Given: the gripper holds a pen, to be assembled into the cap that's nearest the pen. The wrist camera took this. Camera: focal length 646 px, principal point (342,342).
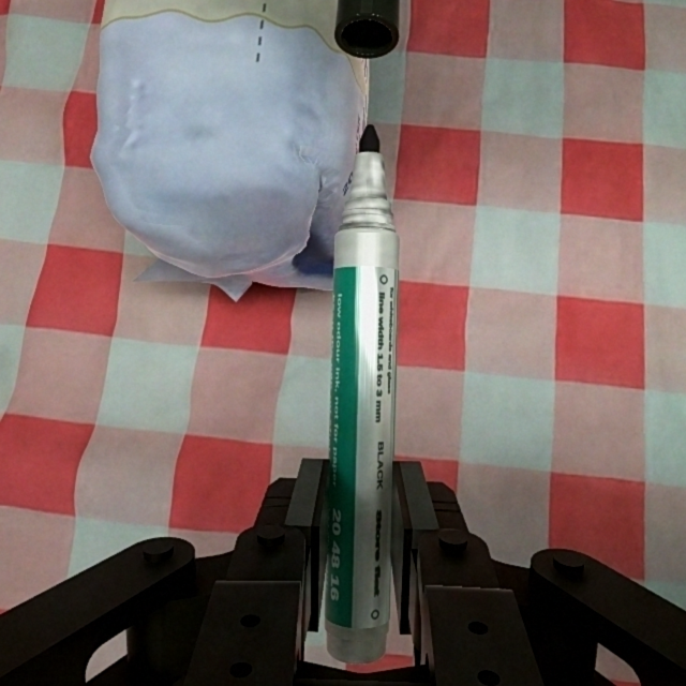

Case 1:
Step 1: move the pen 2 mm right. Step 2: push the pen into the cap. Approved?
No. That move goes the wrong way. Swing the pen's rear end 12° to the near side, pivoting on its leading end. Move the pen 2 mm left. Then push it straight in.
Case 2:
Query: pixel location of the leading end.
(370,125)
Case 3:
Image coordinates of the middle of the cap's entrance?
(366,38)
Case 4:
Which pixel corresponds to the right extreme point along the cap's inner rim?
(392,39)
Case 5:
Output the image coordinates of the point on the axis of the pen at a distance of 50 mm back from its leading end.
(364,330)
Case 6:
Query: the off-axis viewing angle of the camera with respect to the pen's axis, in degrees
70°
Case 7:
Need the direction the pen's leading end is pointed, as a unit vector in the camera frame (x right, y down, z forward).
[0.03, -1.00, 0.02]
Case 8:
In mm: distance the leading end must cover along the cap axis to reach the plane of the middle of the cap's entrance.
24 mm
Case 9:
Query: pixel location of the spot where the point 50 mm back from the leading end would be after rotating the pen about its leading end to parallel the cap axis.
(359,324)
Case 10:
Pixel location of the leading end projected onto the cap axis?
(361,124)
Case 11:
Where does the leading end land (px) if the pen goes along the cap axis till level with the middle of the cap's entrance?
(374,39)
